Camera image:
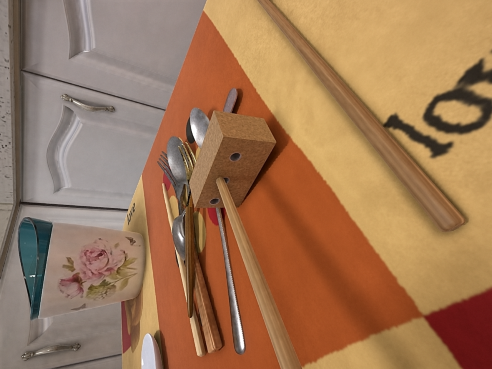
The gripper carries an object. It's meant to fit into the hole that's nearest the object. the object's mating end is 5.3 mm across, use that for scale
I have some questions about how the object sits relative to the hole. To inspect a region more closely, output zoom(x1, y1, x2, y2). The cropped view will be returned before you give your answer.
zoom(170, 130, 270, 230)
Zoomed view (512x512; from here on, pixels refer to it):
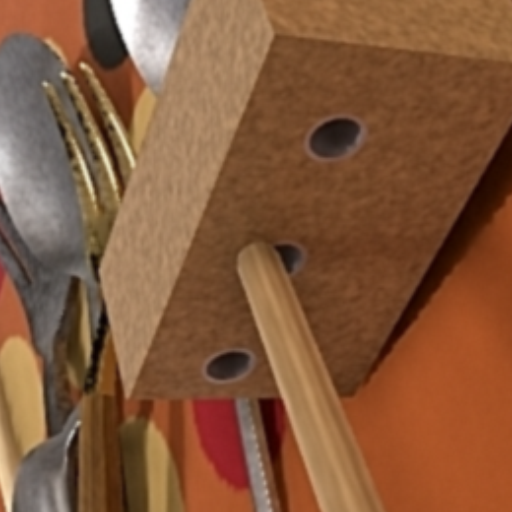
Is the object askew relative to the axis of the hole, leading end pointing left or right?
left
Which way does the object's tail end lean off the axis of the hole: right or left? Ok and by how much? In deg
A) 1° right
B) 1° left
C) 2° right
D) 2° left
C
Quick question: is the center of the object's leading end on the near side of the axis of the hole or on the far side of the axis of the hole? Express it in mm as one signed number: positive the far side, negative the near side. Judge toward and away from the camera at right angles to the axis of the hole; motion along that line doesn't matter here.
-3
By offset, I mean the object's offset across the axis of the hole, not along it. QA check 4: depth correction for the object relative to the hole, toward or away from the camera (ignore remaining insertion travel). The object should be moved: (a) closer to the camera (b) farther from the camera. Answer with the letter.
b
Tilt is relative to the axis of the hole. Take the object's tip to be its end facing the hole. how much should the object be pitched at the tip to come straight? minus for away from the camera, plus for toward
+11°
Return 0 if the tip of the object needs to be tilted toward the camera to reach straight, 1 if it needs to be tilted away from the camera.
0
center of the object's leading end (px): (256, 256)
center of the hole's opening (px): (278, 261)
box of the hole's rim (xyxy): [253, 244, 302, 278]
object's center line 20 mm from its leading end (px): (297, 365)
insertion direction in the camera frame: [-0.29, -0.75, 0.59]
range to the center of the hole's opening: 16.8 cm
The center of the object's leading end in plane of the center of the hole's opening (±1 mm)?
yes
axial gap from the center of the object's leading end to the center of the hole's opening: 1 mm
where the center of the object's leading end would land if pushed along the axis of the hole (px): (255, 252)
